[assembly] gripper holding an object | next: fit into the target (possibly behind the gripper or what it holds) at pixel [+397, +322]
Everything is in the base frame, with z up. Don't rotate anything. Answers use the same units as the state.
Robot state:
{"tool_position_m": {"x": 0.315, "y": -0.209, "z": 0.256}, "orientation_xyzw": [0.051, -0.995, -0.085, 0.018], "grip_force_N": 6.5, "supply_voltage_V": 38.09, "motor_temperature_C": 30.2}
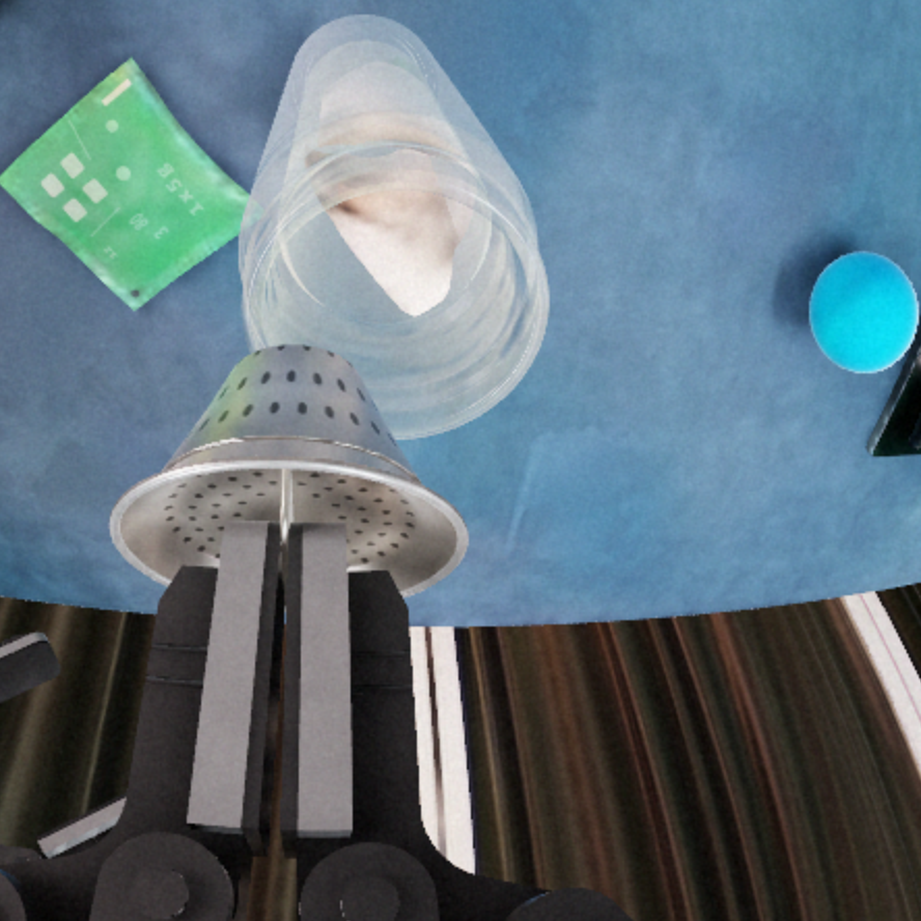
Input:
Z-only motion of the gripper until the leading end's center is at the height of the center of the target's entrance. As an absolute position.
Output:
{"x": 0.315, "y": -0.209, "z": 0.234}
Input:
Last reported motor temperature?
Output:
30.2 C
